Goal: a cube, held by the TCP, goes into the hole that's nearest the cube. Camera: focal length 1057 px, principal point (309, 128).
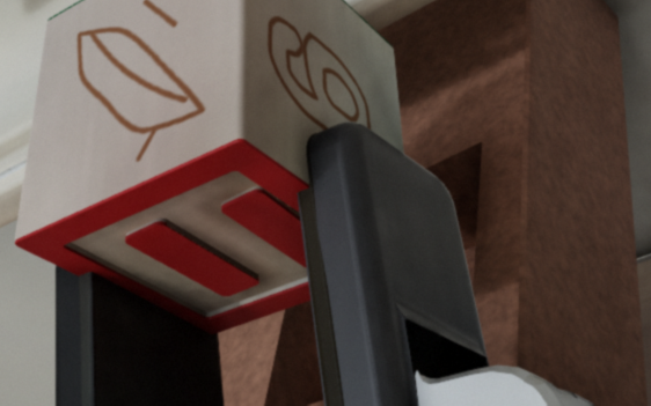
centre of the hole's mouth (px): (373, 279)
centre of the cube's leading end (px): (301, 191)
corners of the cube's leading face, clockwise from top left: (209, 134), (395, 48), (417, 263), (204, 338)
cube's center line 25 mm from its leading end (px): (160, 93)
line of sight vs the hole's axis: 56 degrees
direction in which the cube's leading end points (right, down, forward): [0.59, 0.45, 0.67]
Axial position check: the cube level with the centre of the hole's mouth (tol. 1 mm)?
no
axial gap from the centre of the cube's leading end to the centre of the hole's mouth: 22.5 mm
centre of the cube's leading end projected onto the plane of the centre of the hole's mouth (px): (416, 290)
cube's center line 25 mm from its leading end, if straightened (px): (149, 61)
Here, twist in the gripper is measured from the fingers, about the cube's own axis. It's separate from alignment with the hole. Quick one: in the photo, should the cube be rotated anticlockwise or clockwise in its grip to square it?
It should be rotated anticlockwise in its grip.
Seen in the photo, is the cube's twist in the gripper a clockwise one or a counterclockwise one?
It's a clockwise twist.
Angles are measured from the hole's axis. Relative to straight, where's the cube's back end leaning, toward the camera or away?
It's leaning toward the camera.
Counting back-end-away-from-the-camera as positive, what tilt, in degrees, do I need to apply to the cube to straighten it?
16 degrees
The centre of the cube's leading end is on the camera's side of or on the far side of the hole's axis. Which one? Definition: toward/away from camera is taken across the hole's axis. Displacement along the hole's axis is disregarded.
camera's side
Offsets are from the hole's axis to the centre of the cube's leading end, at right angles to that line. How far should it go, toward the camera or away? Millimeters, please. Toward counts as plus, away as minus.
-9.4 mm
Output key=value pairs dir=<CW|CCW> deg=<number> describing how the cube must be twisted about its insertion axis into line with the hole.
dir=CW deg=2
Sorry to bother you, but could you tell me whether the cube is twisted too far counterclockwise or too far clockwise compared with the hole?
Counterclockwise
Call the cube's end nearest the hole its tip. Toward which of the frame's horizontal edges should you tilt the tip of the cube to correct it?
Toward the bottom edge
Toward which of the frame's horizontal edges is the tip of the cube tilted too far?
Toward the top edge
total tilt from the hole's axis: 17 degrees
